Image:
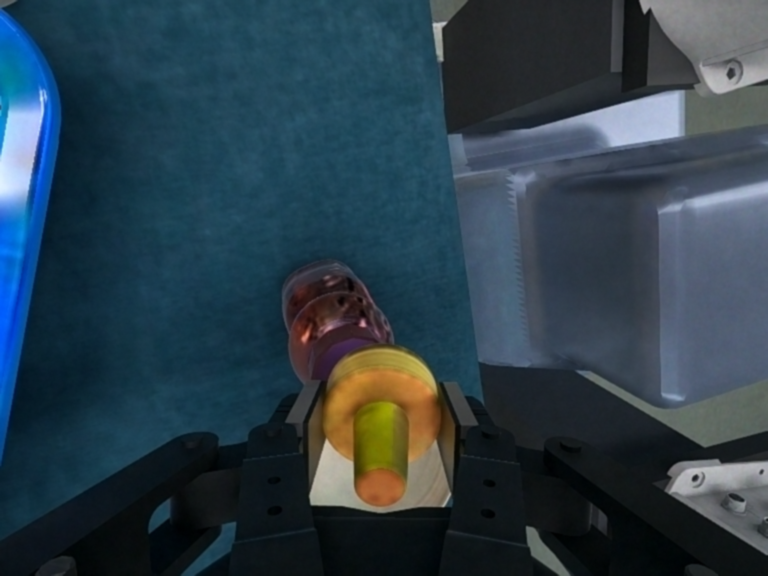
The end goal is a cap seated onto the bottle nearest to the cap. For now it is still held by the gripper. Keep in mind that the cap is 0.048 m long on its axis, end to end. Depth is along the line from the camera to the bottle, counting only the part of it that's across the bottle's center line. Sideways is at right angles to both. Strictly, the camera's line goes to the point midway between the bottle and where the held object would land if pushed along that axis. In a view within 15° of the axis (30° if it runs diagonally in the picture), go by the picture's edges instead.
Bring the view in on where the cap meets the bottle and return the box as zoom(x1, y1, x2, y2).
zoom(280, 270, 550, 540)
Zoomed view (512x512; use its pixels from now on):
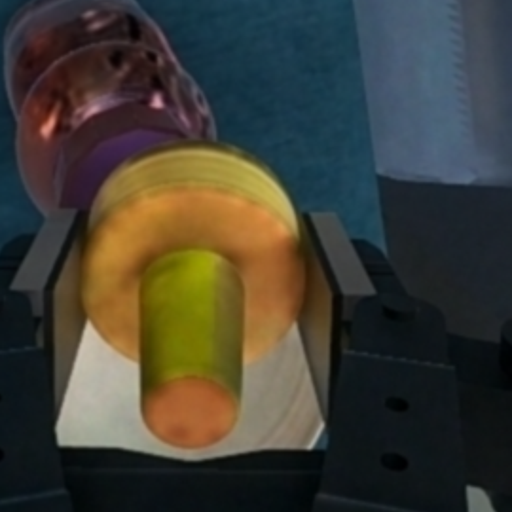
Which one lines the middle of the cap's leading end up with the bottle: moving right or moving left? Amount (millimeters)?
7.4 mm left
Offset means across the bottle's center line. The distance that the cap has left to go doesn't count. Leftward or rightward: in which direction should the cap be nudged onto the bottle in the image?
Leftward
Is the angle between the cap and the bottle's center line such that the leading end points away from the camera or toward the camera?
Toward
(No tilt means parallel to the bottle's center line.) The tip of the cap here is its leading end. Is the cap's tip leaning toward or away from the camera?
It's leaning toward the camera.
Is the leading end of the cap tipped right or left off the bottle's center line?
Right
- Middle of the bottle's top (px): [140, 201]
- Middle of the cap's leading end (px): [192, 227]
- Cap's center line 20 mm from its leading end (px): [192, 291]
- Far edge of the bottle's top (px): [171, 266]
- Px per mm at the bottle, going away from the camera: 4.2
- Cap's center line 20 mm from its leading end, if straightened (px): [218, 276]
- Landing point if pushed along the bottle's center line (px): [176, 196]
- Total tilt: 15°
